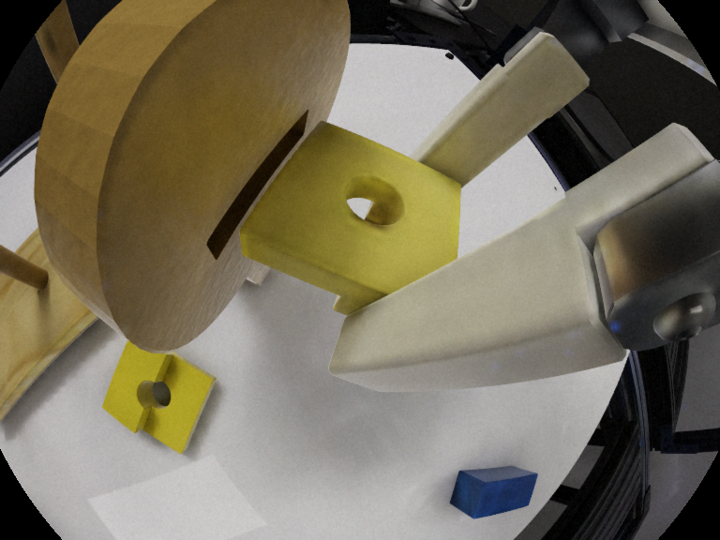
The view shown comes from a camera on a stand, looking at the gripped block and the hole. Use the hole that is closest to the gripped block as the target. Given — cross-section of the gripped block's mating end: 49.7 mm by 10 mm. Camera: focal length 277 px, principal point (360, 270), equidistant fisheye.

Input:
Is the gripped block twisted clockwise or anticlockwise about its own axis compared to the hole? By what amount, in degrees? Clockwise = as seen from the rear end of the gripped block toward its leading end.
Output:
clockwise, 9°
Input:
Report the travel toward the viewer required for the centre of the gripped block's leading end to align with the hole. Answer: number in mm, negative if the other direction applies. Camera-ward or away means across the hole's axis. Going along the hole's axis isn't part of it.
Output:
-0.3
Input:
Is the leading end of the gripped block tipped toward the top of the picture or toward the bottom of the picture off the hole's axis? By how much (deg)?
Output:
down, 4°
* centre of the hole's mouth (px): (263, 175)
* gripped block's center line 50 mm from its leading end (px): (447, 245)
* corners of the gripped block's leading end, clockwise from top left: (321, 119), (315, 142), (240, 255), (237, 232)
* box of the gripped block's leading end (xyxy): [237, 119, 321, 255]
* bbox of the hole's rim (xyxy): [205, 108, 308, 260]
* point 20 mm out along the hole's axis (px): (326, 205)
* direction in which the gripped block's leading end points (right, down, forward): [-0.92, -0.38, -0.13]
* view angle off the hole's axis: 71°
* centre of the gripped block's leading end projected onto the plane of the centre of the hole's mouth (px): (266, 166)
